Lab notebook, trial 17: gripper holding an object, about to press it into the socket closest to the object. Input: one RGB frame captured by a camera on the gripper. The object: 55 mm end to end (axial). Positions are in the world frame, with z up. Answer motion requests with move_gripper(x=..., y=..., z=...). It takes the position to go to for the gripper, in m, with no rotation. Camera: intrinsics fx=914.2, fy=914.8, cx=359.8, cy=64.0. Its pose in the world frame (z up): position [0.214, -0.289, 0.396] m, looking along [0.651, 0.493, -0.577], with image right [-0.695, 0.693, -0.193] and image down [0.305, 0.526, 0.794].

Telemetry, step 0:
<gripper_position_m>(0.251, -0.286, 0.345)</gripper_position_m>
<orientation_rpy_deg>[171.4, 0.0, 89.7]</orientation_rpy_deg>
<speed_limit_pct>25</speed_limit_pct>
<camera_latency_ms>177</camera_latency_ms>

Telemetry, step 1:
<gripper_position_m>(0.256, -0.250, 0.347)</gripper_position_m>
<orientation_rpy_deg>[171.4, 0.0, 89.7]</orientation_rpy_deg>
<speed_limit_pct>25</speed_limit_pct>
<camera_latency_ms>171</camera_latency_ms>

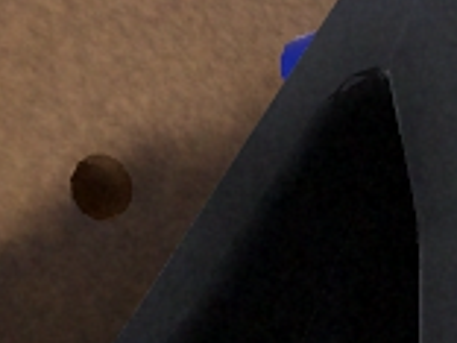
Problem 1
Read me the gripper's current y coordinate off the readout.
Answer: -0.250 m

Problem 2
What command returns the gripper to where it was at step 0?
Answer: move_gripper(x=0.251, y=-0.286, z=0.345)

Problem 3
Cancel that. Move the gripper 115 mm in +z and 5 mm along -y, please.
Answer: move_gripper(x=0.256, y=-0.255, z=0.462)
